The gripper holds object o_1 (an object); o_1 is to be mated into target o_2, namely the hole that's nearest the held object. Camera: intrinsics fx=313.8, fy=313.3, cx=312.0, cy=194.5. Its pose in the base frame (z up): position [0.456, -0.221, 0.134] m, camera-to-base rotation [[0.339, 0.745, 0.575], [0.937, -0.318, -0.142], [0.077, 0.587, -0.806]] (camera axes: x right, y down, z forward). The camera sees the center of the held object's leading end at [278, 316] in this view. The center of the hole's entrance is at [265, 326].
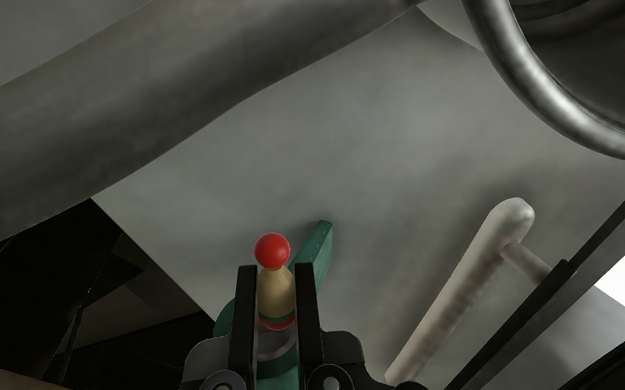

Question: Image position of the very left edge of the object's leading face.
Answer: [261, 320]
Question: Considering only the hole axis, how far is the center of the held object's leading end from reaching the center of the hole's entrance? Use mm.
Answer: 4.8 mm
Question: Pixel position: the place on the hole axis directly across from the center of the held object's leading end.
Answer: [264, 319]
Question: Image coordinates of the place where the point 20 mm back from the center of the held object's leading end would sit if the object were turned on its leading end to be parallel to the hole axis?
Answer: [275, 283]
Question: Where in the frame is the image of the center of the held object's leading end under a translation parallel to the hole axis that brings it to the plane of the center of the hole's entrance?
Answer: [279, 323]
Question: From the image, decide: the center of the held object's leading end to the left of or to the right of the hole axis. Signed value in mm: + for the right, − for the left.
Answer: 5.5
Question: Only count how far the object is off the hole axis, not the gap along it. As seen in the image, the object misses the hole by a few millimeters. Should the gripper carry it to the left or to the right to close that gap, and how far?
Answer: To the left, 5.5 mm
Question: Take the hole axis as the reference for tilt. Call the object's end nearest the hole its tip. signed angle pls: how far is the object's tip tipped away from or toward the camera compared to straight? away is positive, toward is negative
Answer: -2°
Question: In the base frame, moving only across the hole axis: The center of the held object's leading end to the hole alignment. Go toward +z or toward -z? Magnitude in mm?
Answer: +z, 0.5 mm
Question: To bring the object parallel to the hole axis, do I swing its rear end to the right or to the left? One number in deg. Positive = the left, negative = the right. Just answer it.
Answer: 0
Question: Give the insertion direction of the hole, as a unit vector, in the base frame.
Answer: [0.94, -0.35, 0.00]
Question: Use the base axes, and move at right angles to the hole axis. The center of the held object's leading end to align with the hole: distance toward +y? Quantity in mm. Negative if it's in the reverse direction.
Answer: -5.1
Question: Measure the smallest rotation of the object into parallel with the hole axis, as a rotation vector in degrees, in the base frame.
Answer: [1, 2, 0]
